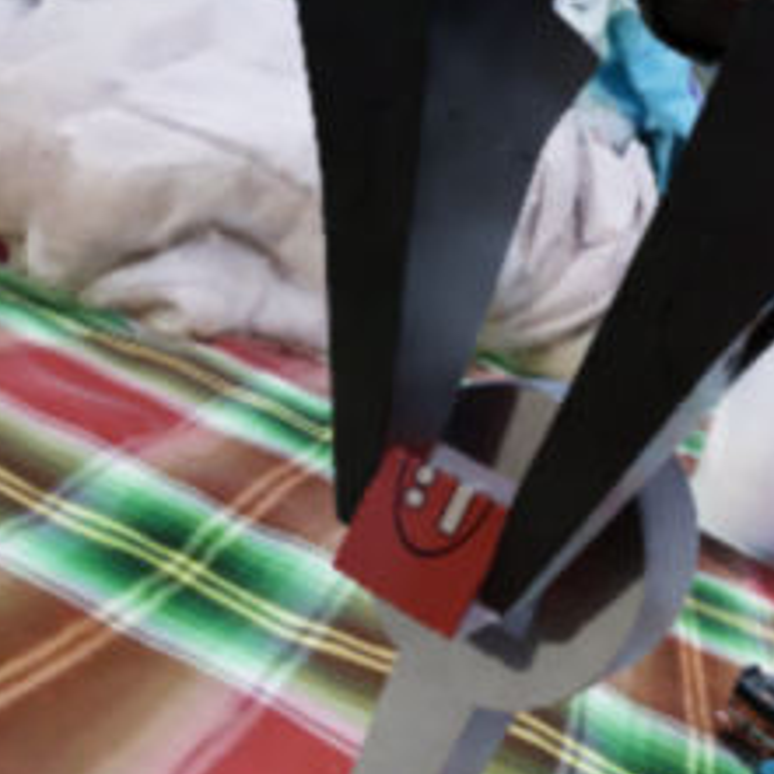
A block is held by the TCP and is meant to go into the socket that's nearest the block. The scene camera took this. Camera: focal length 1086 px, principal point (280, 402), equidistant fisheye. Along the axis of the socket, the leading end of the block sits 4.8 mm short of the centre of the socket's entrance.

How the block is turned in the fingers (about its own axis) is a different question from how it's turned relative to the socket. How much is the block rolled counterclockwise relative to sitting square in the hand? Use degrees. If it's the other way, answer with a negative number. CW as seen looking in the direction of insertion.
-1
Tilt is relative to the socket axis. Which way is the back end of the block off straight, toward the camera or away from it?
Toward the camera, by 12°.
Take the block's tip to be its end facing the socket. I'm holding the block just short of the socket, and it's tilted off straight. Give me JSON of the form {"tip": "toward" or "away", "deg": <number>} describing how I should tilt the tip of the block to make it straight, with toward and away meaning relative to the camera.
{"tip": "toward", "deg": 12}
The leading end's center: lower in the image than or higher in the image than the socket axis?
Higher
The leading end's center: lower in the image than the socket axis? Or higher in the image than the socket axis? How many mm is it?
Higher, 3.0 mm
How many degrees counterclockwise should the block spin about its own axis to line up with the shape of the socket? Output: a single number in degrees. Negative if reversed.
+1
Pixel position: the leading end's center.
(470, 531)
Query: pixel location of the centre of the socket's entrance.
(492, 549)
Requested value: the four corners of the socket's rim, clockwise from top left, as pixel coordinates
(464, 459), (573, 524), (520, 640), (417, 571)
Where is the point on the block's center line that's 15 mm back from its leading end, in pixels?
(426, 540)
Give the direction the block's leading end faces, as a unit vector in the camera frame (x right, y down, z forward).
[0.50, 0.04, 0.87]
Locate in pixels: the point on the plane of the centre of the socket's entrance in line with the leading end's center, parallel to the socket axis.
(489, 527)
